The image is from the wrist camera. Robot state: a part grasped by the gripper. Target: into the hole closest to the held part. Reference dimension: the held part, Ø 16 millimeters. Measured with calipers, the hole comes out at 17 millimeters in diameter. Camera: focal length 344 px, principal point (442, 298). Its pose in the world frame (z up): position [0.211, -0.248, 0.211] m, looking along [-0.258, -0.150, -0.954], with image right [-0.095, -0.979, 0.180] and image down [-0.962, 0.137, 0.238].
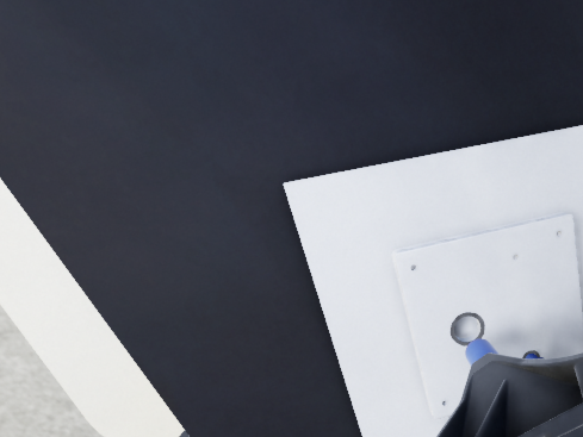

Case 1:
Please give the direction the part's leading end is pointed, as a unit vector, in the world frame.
[-0.01, -0.01, -1.00]
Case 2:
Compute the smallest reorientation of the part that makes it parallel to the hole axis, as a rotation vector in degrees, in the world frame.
[1, -1, 0]
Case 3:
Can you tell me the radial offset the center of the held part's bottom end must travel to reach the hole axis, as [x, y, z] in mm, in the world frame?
[6.1, 0.5, 0.0]
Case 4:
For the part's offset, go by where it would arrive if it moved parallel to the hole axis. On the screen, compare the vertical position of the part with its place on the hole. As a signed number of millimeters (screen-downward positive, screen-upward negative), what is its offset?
+6 mm
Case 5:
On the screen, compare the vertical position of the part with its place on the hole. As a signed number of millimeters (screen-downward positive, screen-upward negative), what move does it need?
-6 mm
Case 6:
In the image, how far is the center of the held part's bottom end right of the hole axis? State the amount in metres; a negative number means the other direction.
0.001
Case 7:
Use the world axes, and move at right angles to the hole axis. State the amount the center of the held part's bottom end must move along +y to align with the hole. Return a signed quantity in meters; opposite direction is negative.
0.001
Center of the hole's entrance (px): (467, 329)
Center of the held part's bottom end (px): (478, 351)
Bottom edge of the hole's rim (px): (467, 342)
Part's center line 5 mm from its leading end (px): (481, 355)
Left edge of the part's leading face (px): (465, 352)
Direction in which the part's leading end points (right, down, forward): [-0.17, -0.23, 0.96]
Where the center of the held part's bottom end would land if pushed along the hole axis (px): (469, 338)
